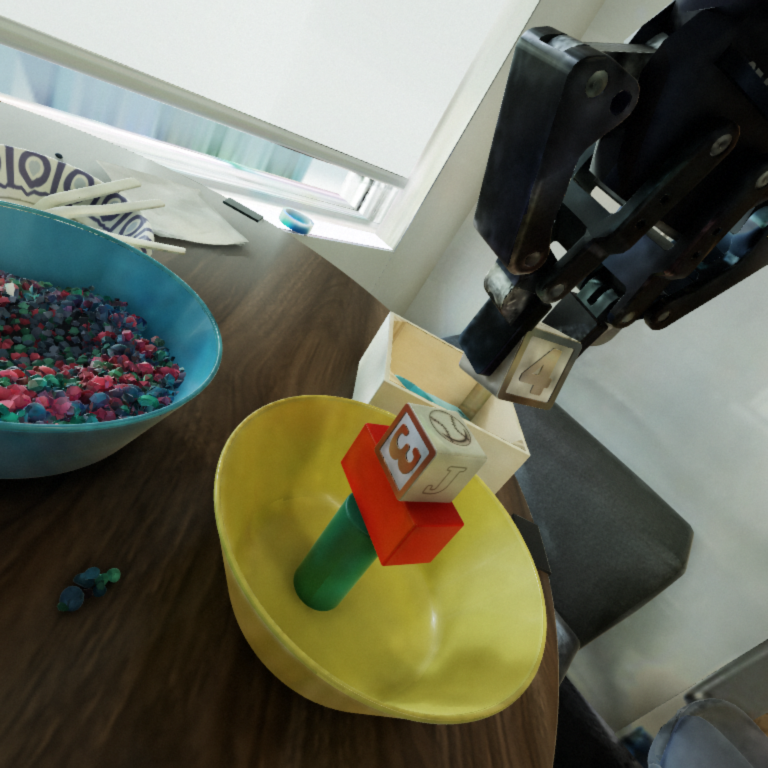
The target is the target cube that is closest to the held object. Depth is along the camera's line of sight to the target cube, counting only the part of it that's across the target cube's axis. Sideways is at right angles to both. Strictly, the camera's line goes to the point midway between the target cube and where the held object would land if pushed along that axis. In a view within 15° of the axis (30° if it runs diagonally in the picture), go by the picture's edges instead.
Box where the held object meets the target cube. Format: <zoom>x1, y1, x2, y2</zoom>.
<zoom>380, 250, 610, 480</zoom>
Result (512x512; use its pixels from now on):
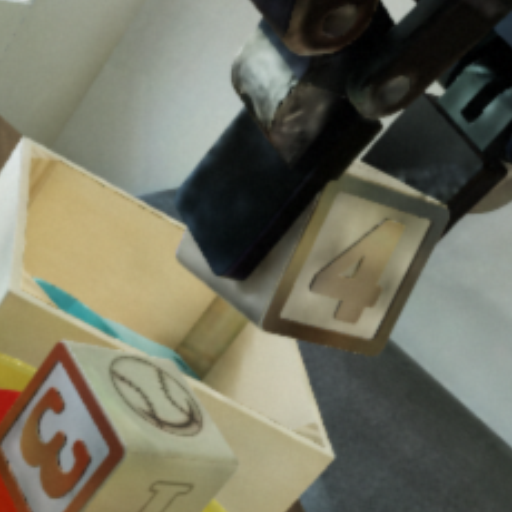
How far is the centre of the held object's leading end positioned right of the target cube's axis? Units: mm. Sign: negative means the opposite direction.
6.7
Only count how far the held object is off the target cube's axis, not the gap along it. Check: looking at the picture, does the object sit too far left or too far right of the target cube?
Too far right
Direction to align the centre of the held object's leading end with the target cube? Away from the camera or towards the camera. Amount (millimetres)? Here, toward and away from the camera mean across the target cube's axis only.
Towards, 12.1 mm
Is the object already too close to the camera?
No
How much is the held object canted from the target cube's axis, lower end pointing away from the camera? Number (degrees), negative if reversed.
-7
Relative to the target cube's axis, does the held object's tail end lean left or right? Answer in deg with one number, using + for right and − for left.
-13
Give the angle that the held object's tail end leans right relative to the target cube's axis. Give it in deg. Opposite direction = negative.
-13
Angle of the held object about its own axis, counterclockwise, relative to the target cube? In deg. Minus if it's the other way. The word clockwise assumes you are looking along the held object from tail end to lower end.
-7
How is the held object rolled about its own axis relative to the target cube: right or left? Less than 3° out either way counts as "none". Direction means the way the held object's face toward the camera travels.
Left
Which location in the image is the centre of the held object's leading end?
(271, 309)
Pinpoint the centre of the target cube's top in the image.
(151, 399)
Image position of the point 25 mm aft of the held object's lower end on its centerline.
(331, 187)
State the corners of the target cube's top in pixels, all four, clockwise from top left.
(59, 335), (172, 356), (244, 464), (126, 451)
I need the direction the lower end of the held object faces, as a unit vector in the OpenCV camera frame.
[-0.36, 0.88, 0.30]
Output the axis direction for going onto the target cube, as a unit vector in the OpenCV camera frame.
[-0.49, 0.74, 0.46]
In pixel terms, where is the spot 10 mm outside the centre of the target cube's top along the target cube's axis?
(181, 362)
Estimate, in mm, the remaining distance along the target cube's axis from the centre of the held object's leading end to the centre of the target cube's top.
24.6 mm
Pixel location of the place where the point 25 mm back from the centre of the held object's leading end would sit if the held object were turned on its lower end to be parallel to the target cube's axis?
(356, 205)
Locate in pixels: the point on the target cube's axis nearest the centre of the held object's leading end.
(227, 304)
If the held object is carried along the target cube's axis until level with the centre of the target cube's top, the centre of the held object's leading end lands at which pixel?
(196, 400)
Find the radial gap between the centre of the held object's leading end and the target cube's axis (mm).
13.9 mm
